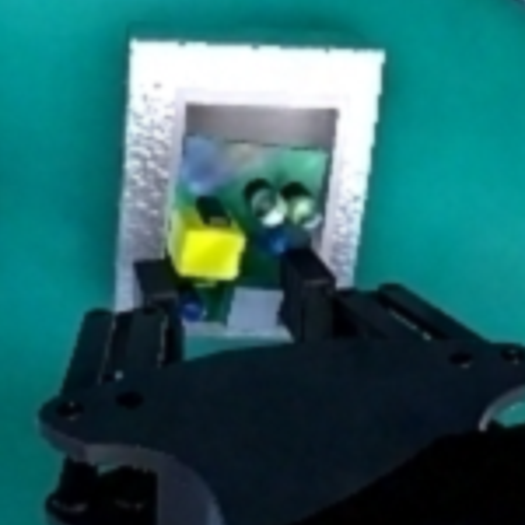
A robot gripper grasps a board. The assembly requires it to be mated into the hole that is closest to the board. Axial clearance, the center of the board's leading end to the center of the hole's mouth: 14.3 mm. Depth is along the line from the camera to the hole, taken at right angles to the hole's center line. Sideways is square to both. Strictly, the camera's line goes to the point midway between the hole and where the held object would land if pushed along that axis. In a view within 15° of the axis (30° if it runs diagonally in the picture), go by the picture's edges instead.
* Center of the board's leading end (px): (239, 235)
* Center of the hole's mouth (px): (254, 201)
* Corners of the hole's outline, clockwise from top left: (186, 102), (339, 108), (314, 289), (171, 287)
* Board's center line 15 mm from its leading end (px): (253, 259)
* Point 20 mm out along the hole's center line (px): (266, 232)
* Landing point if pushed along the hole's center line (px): (231, 213)
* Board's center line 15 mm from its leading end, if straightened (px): (247, 261)
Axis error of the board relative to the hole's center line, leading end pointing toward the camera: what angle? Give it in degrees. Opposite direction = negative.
0
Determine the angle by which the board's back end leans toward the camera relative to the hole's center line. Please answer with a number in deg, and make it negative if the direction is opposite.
0
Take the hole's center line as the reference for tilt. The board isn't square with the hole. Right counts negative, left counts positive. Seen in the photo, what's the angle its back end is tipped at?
-6°
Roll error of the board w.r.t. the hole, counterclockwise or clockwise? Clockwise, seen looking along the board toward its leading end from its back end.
Clockwise
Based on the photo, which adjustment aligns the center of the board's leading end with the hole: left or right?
Right
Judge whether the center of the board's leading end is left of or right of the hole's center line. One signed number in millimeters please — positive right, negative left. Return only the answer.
-6.6
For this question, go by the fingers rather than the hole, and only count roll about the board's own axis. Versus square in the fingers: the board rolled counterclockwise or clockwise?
Clockwise
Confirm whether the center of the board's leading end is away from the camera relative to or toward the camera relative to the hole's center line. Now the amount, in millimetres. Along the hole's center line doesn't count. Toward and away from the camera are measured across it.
Away, 0.8 mm
